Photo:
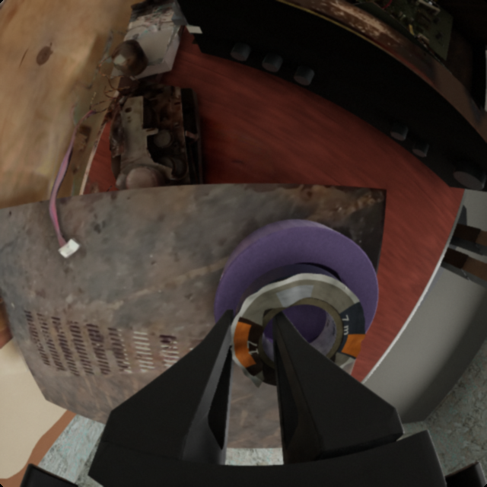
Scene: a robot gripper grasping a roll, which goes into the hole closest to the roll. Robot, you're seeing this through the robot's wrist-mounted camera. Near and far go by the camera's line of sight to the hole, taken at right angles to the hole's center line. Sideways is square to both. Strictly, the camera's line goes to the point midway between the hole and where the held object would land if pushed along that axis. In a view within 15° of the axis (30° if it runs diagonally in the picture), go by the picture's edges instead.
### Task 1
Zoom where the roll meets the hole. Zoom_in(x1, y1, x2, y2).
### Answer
zoom_in(170, 190, 370, 390)
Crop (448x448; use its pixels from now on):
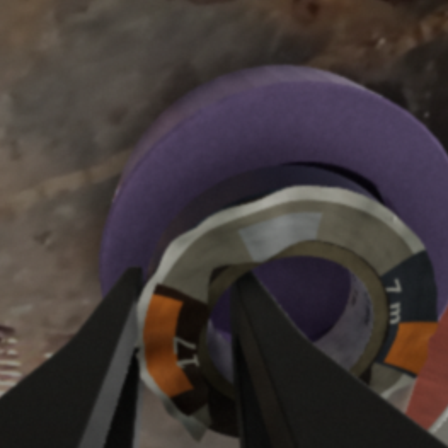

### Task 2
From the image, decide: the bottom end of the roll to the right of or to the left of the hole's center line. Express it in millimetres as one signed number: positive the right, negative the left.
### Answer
-5.0

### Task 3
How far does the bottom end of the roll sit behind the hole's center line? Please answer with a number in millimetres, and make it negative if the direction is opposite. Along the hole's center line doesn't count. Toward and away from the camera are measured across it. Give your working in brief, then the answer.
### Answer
Leading end at (279,293), hole at (294,276)
Gap along the axis ≈ 15.6 mm
Pushed straight in, it lands at (269,261)
Its miss has a component of 22.8 px toward the viewer
Scale that way ≈ 3.27 px/mm
Offset = 22.8 / 3.27 = 7.0 mm
Answer: -7.0

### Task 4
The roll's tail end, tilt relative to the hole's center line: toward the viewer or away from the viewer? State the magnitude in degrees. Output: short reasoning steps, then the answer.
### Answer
If it were straight, the roll would be seen about 33° from end-on
It's seen about 29° from end-on
Its tail end leans 33 - 29 = 4° toward the viewer, so its leading end points away from the viewer
Answer: toward, 4 degrees
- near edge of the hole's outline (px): (257,170)
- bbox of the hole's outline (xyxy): [174, 161, 406, 368]
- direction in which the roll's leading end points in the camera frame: [0.05, -0.15, 0.99]
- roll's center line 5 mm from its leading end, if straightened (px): (282,304)
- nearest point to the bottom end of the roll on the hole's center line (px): (307,308)
